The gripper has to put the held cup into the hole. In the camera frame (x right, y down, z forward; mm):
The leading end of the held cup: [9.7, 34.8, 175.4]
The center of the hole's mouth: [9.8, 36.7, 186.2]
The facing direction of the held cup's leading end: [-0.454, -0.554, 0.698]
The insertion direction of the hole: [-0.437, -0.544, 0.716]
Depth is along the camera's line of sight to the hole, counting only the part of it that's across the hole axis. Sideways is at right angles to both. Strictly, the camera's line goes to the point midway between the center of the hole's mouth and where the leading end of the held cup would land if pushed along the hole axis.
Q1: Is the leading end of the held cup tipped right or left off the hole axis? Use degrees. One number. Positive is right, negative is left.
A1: 0
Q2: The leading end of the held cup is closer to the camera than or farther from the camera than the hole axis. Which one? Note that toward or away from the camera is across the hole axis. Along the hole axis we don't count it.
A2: Closer
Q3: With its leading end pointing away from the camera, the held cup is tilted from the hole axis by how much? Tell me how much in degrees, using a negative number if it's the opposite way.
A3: -1
